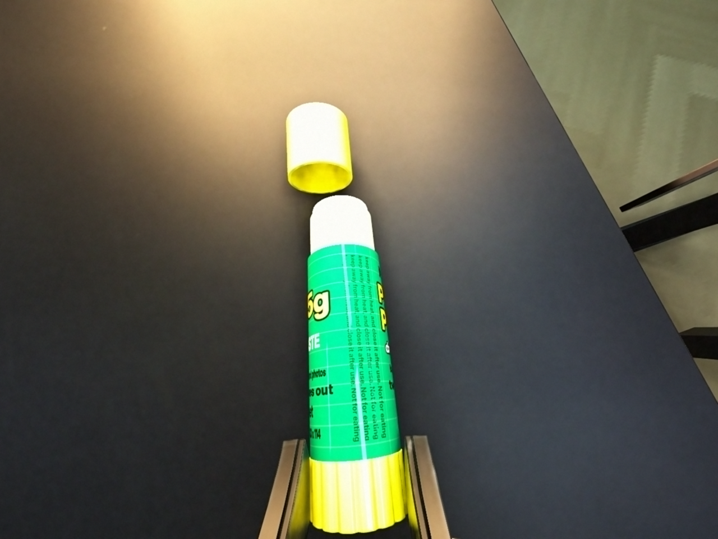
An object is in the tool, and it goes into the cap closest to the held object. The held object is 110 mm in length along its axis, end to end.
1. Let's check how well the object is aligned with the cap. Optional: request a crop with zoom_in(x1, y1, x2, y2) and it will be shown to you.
zoom_in(210, 130, 590, 510)
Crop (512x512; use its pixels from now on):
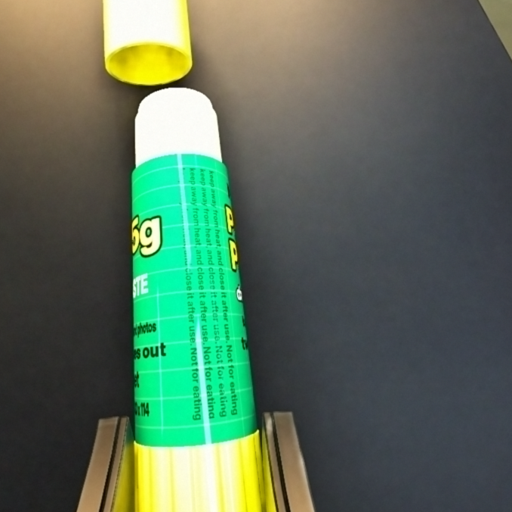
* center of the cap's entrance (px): (149, 66)
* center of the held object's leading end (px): (175, 109)
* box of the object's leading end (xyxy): [138, 86, 212, 129]
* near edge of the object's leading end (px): (175, 86)
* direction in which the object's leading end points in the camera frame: [-0.08, -0.91, 0.40]
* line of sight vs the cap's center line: 61 degrees
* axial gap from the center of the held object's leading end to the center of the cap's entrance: 0.0178 m
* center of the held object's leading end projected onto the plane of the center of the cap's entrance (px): (172, 61)
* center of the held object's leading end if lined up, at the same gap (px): (152, 114)
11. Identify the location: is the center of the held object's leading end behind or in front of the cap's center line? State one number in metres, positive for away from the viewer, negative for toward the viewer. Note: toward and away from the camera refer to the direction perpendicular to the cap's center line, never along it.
-0.0028
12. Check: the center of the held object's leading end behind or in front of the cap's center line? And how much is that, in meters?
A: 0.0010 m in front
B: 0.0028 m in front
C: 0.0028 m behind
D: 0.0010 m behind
B
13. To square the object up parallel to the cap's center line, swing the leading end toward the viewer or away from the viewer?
toward
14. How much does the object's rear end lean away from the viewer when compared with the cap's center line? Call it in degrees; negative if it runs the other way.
-12
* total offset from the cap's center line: 0.0085 m
